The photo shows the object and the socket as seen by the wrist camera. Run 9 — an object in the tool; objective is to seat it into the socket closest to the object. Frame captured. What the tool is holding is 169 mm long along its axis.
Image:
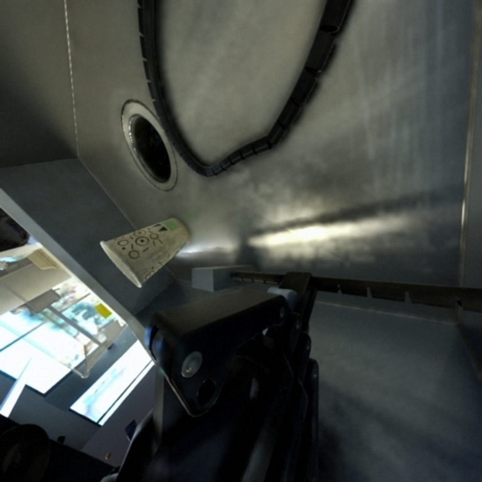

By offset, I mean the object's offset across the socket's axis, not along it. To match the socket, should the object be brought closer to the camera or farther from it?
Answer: Farther

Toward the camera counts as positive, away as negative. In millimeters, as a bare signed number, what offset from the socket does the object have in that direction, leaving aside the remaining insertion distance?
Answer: 3.0

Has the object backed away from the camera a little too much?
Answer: No
